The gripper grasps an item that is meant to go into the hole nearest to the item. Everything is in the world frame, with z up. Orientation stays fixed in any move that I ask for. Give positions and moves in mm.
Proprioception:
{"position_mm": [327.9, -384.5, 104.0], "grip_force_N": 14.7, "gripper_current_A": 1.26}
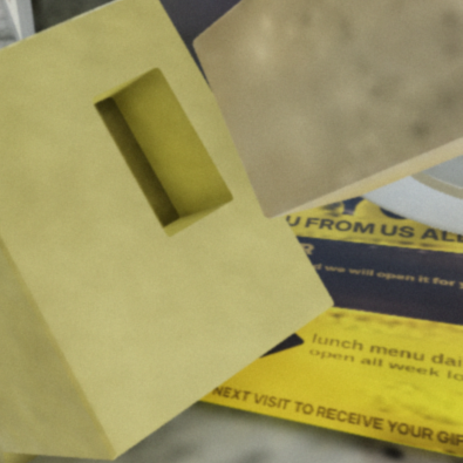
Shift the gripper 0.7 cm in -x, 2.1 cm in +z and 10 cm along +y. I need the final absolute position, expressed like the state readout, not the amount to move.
[320.9, -284.5, 125.0]
